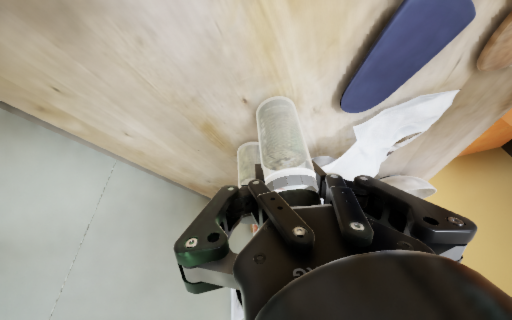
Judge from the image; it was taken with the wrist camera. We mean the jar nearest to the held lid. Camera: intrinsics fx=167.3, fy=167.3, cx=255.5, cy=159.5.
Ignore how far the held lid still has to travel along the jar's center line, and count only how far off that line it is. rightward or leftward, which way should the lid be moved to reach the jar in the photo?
rightward

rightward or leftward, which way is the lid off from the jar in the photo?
leftward

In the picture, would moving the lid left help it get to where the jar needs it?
No

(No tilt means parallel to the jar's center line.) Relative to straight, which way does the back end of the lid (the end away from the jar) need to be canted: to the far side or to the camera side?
Far side

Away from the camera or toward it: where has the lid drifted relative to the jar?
Away from it

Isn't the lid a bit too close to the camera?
No
